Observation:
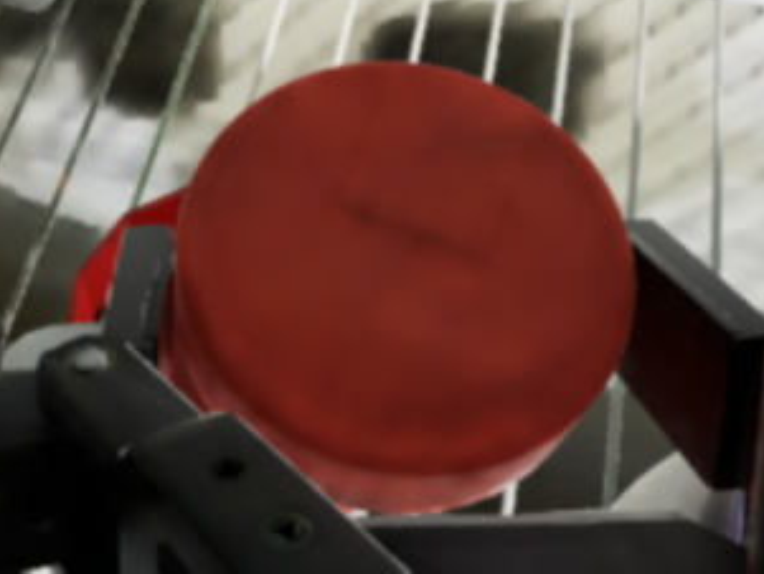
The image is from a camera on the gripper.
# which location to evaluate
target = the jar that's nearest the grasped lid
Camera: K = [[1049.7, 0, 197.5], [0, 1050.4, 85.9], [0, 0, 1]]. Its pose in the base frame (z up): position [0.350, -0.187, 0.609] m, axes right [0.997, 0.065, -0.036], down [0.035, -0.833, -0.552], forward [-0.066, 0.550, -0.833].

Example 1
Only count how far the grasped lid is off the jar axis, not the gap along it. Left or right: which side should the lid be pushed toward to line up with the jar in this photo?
left

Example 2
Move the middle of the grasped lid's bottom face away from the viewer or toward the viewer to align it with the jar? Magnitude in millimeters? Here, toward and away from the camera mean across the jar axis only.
away, 0.3 mm

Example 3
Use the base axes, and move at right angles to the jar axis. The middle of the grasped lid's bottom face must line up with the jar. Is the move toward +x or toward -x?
-x

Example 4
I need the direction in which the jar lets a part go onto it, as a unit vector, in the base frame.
[0.00, 0.00, -1.00]

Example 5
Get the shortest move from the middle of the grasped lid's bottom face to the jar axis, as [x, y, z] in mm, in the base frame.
[-24.8, 2.8, 0.0]

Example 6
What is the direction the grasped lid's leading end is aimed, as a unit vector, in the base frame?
[-0.01, 0.00, -1.00]

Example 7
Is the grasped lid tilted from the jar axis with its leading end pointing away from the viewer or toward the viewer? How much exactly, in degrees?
0°

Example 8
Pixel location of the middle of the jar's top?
x=226, y=323

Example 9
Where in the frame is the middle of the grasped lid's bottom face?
x=382, y=301

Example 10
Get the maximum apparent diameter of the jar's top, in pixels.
328 px

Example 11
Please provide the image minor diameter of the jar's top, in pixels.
312 px

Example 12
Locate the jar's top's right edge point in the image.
x=392, y=348

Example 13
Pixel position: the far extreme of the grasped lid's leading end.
x=395, y=127

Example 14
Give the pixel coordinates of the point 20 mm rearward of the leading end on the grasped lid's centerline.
x=398, y=247

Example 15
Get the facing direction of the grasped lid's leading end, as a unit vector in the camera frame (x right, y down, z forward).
[0.03, 0.55, 0.83]

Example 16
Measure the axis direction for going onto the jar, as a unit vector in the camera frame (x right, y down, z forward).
[0.04, 0.55, 0.83]

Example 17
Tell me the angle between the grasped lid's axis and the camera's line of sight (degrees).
23°

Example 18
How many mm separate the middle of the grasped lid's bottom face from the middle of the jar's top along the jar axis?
20.2 mm

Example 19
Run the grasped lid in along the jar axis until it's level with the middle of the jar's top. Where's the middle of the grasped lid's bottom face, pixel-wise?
x=369, y=346
